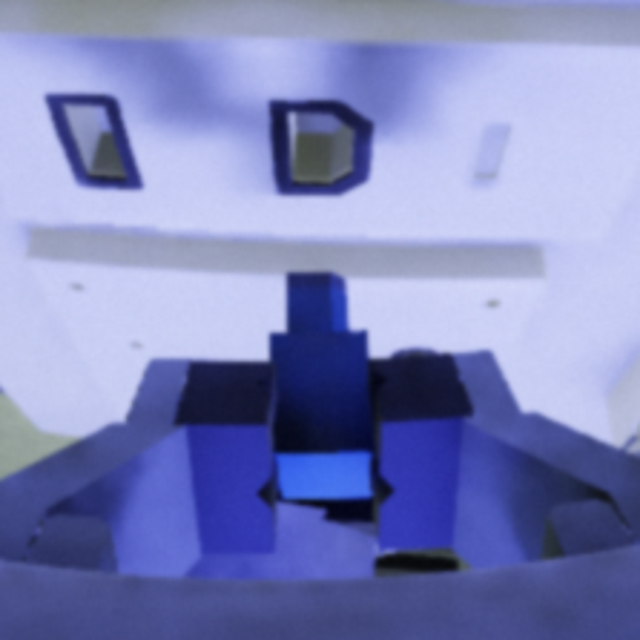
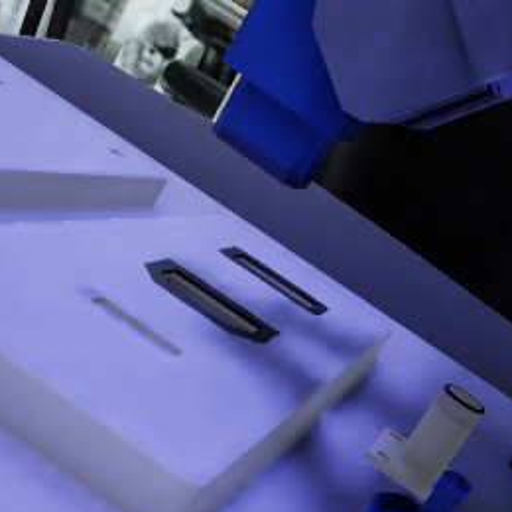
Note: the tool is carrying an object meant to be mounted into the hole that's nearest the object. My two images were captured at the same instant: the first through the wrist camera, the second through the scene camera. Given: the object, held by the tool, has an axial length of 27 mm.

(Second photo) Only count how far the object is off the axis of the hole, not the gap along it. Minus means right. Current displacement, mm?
4 mm

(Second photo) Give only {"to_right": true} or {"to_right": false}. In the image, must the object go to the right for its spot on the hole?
{"to_right": true}

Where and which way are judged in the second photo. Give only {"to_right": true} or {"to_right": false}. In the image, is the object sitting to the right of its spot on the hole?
{"to_right": false}

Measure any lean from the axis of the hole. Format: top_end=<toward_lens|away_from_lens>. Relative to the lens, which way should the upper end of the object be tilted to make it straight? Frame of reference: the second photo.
top_end=away_from_lens

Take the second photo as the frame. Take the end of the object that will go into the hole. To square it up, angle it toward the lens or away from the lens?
Toward the lens

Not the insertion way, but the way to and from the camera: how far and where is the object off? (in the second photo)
1 mm too far from the camera

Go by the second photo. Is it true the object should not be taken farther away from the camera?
Yes
